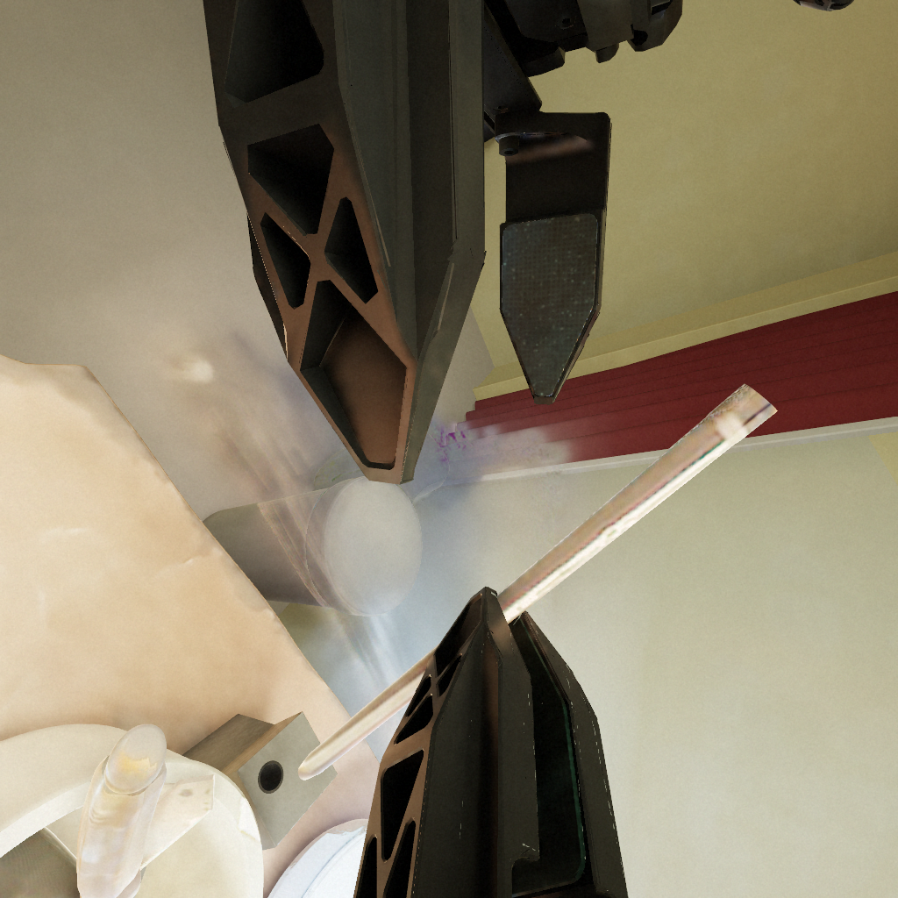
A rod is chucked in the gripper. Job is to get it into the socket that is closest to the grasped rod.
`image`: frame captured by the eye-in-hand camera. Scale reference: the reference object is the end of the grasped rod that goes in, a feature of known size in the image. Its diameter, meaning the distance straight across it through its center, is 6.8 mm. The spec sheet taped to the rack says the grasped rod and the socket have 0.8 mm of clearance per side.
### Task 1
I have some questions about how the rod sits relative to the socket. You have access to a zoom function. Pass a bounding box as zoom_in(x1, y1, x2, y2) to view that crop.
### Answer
zoom_in(180, 728, 350, 898)
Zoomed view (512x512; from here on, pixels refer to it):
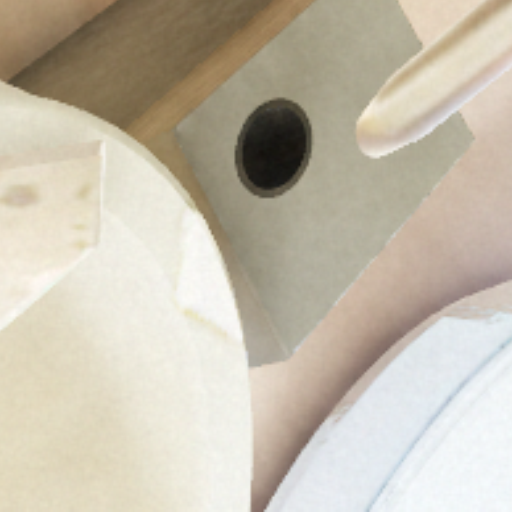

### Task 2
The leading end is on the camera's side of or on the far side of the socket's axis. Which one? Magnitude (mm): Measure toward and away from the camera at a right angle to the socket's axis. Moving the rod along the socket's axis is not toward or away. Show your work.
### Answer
Leading end at (376, 131), socket at (274, 147)
Gap along the axis ≈ 31.9 mm
Pushed straight in, it lands at (236, 181)
Its miss has a component of 42.7 px towards the camera
Scale that way ≈ 8.19 px/mm
Offset = 42.7 / 8.19 = 5.2 mm
=> Camera's side, 5.2 mm

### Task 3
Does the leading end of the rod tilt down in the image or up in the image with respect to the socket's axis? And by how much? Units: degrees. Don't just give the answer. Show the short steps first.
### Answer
Leading end at (376, 131)
20 mm back along its center line: (467, 56)
If it were straight, that would be at (479, 94)
The difference has a component of 40.5 px up in the image
At about 11.13 px/mm, that's 40.5 / 11.13 = 3.6 mm
Its rear end leans asin(3.6 / 20) = 10° that way, so its leading end points down in the image
=> Down, 10 degrees
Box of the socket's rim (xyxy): [241, 106, 306, 189]
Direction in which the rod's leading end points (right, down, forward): [-0.61, 0.68, 0.40]
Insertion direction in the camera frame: [-0.69, 0.54, 0.48]
